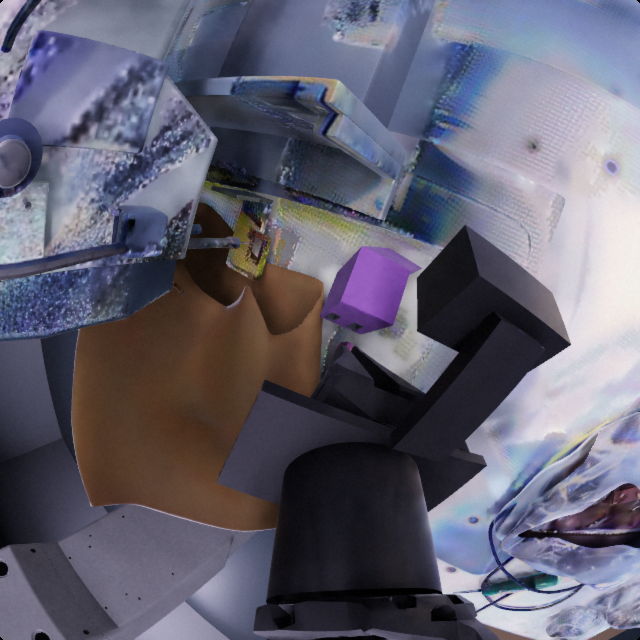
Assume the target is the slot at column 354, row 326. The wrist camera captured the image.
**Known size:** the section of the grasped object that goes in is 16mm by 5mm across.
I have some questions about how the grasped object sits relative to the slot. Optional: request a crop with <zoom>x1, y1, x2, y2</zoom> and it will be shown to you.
<zoom>310, 280, 410, 380</zoom>
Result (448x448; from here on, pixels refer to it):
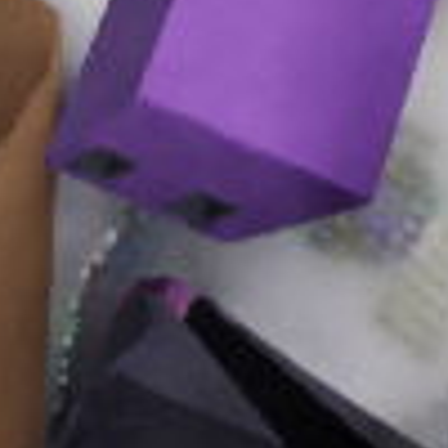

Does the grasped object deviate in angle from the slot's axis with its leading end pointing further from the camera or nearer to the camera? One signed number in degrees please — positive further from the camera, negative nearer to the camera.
0

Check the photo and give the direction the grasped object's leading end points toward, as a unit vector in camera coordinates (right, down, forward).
[0.36, -0.91, 0.21]

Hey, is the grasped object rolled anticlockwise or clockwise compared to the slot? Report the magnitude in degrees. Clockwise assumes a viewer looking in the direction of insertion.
clockwise, 8 degrees

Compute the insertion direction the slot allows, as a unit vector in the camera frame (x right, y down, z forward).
[0.36, -0.91, 0.21]

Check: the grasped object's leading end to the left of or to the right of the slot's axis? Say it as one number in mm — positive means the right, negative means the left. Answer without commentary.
-1.6

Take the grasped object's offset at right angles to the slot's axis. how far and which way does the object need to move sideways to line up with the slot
1.6 mm right

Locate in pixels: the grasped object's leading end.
(161, 281)

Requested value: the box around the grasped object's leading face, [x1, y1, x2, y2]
[126, 274, 198, 288]

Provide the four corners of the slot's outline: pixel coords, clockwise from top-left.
(165, 208), (200, 193), (237, 210), (199, 222)

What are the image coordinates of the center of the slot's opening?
(200, 209)

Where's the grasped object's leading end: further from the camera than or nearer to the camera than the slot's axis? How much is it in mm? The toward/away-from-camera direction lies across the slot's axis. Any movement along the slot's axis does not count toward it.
Unclear from this view: probably between 0.0 mm and 13.0 mm further. A closer look or another angle would help.

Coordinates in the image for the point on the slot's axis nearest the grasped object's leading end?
(174, 276)

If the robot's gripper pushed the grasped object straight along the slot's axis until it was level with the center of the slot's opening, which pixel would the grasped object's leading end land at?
(185, 216)

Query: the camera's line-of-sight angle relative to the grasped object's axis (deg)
80 degrees
